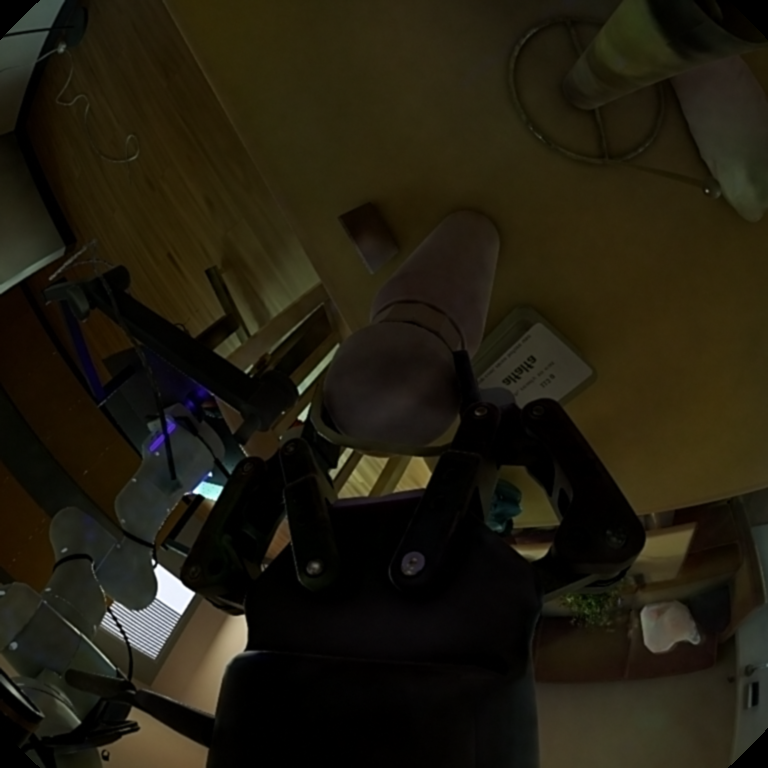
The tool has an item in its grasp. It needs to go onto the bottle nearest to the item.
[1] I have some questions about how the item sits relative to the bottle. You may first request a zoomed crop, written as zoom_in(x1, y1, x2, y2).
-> zoom_in(290, 280, 550, 540)
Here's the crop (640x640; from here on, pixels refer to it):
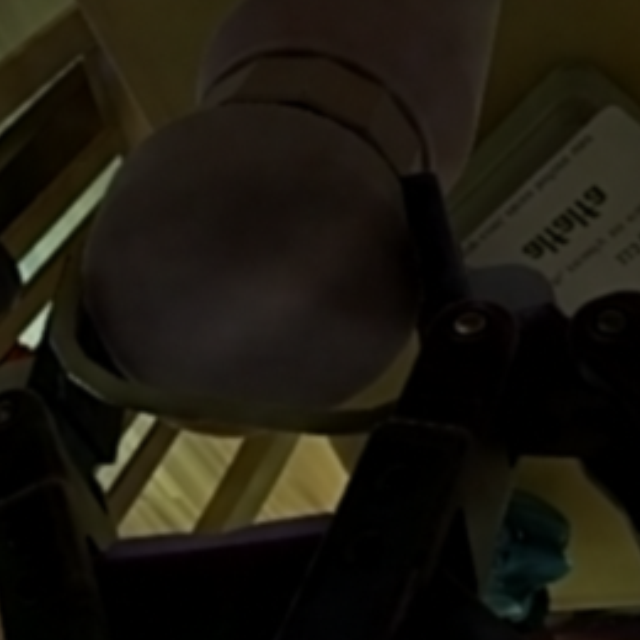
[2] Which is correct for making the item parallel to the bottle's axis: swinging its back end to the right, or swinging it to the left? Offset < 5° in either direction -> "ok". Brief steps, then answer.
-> Leading end at [255, 246]
30 mm back along its center line: [247, 352]
If it were straight, that would be at [198, 355]
The difference has a component of 42.2 px to the right
At about 6.22 px/mm, that's 42.2 / 6.22 = 6.8 mm
Its back end leans asin(6.8 / 30) = 13° that way, so its leading end points to the left
=> Left
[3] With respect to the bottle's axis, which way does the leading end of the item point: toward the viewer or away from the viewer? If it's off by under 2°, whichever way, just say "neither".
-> Away
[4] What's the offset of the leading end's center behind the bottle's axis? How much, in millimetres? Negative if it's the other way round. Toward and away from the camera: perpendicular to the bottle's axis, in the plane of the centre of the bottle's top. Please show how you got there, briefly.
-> Leading end at [255, 246], bottle at [285, 205]
Gap along the axis ≈ 20.4 mm
Pushed straight on, it lands at [285, 187]
Its miss has a component of 16.3 px toward the viewer
Scale that way ≈ 3.83 px/mm
Offset = 16.3 / 3.83 = 4.3 mm
=> -4.3
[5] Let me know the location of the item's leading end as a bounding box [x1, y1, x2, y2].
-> [98, 101, 414, 364]
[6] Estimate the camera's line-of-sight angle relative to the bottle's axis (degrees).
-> 38
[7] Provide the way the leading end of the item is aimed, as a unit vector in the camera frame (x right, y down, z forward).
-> [0.06, -0.57, 0.82]
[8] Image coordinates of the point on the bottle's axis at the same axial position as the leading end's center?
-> [255, 265]
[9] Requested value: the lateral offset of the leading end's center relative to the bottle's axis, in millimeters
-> 4.5
